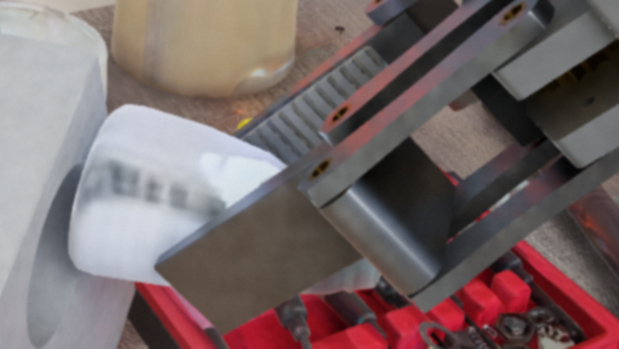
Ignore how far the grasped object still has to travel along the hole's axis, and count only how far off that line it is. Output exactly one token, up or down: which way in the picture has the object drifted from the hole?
up
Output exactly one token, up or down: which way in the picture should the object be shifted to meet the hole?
down
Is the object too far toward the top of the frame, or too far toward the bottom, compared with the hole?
Too far toward the top
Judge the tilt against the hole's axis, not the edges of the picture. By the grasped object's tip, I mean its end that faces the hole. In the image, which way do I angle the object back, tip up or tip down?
Tip down
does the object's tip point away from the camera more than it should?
no
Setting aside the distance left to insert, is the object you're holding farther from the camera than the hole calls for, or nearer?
Farther
